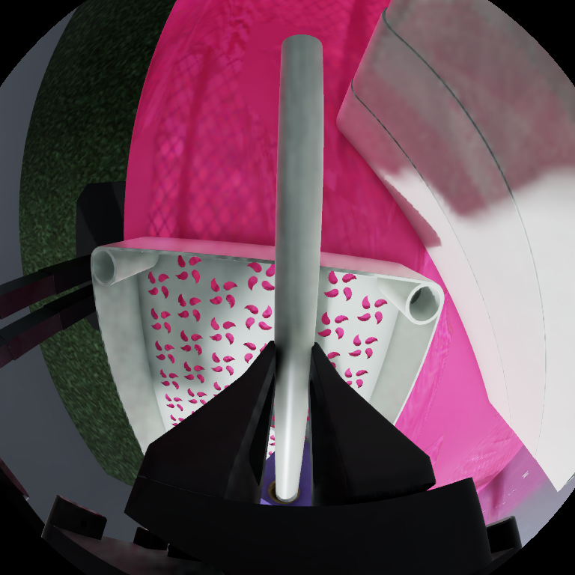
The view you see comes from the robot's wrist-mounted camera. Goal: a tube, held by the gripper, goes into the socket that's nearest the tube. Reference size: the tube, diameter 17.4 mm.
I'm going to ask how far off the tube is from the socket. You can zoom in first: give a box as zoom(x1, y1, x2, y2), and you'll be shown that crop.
zoom(230, 440, 330, 540)
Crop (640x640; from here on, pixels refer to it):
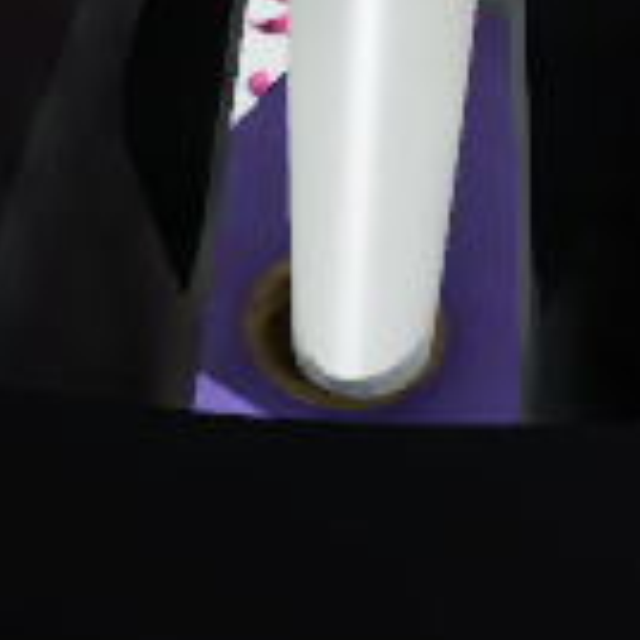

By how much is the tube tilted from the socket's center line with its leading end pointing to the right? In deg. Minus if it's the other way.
5

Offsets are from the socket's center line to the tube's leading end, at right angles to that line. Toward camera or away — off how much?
2.6 mm toward the camera.

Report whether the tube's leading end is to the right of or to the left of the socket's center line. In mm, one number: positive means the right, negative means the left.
2.6

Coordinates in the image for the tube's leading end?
(362, 341)

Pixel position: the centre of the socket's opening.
(345, 325)

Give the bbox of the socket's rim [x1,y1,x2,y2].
[260, 258, 429, 395]

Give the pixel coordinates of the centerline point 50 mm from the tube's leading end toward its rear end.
(372, 158)

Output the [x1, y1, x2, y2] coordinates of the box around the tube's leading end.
[293, 287, 430, 398]

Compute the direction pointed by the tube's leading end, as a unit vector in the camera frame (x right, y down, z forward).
[-0.02, 0.96, 0.28]

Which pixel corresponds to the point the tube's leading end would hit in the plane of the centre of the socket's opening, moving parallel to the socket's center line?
(361, 345)

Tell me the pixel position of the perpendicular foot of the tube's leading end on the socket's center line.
(346, 321)

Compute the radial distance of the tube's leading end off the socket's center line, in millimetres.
3.6 mm
